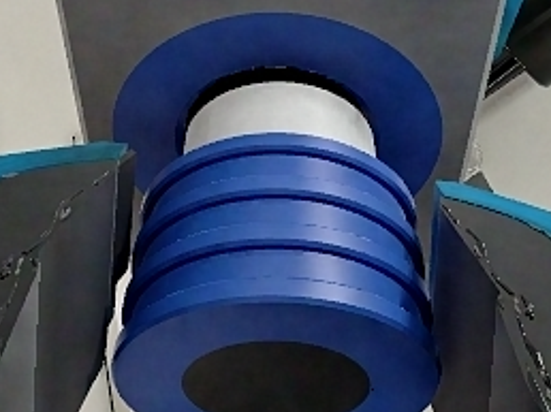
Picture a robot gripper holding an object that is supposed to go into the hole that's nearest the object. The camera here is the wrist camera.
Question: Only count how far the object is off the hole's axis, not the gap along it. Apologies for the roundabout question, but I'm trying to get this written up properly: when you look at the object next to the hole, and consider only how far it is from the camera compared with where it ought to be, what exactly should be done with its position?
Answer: Move it farther from the camera
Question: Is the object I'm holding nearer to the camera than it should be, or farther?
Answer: It's nearer than it should be.
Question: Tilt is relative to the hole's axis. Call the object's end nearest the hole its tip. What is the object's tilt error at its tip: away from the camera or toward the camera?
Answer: The tip is off by 3° toward the camera.
